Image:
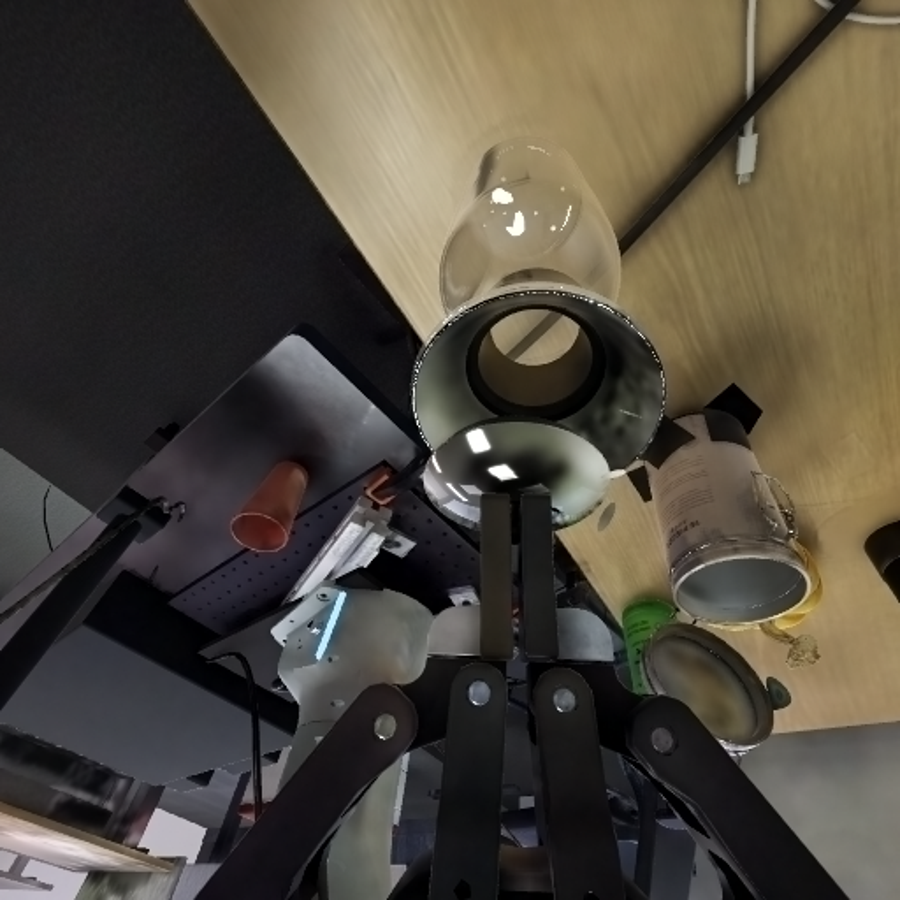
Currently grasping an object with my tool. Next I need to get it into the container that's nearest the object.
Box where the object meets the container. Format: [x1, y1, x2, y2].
[310, 130, 830, 650]
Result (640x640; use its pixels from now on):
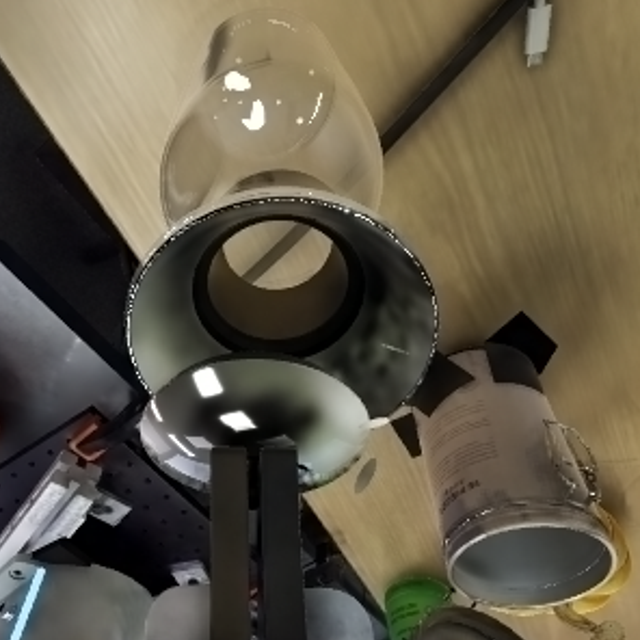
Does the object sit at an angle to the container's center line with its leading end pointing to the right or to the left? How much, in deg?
1° left
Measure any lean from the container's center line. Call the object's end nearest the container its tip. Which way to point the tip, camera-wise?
Away from the camera.
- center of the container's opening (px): (274, 343)
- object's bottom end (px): (252, 413)
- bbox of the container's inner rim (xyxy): [130, 202, 430, 448]
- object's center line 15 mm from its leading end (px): (252, 467)
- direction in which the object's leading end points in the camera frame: [0.08, -0.75, 0.65]
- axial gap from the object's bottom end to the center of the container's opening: 29.6 mm
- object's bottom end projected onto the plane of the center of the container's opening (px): (254, 340)
